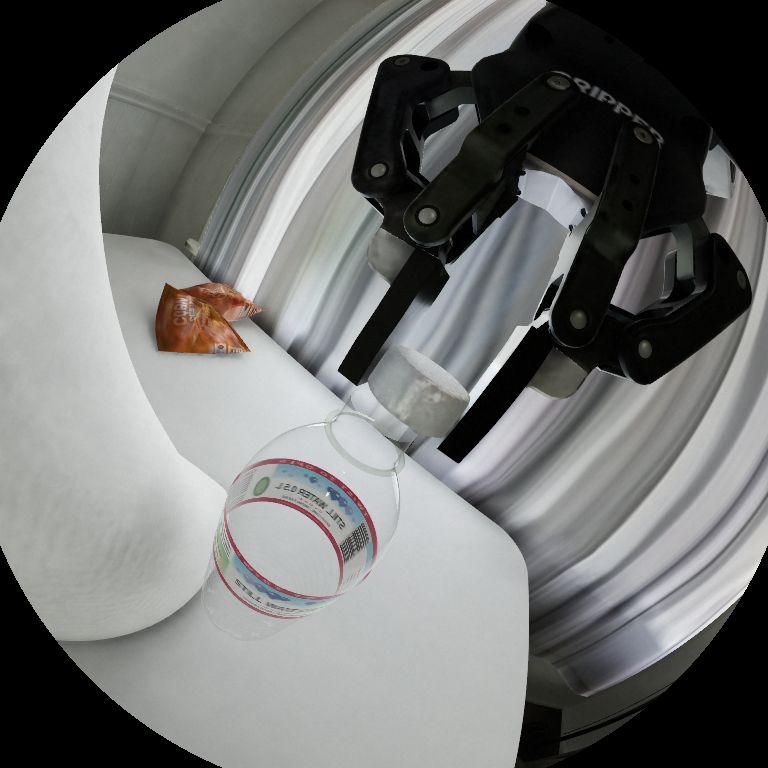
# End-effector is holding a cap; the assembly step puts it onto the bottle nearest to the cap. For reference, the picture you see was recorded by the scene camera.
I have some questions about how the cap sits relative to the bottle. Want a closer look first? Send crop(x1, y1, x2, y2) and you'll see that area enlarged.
crop(310, 310, 480, 480)
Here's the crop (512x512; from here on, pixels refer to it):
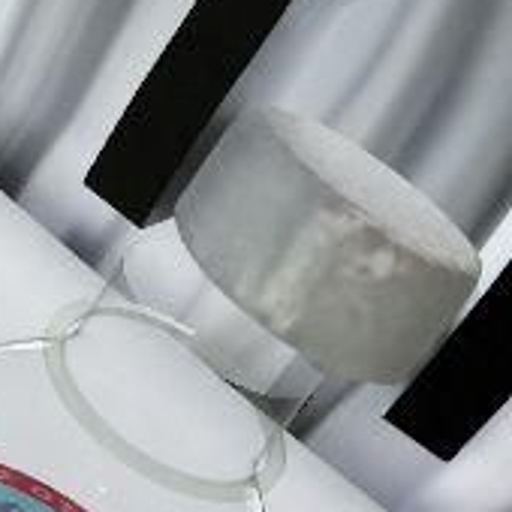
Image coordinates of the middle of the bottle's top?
(227, 314)
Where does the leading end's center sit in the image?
(300, 284)
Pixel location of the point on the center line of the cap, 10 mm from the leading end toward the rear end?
(361, 200)
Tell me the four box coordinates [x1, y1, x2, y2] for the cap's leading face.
[170, 194, 420, 389]
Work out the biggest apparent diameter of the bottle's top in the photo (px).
236 px
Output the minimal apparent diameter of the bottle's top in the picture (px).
99 px
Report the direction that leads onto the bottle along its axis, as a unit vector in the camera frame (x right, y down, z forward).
[-0.53, 0.78, 0.34]
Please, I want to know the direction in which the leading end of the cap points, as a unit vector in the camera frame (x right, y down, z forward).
[-0.53, 0.79, 0.32]
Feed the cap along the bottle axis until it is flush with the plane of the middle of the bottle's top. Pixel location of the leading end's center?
(265, 331)
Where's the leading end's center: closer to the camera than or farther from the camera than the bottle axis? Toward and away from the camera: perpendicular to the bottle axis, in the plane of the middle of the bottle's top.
farther
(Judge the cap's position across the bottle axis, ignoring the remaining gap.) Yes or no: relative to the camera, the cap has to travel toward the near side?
Yes
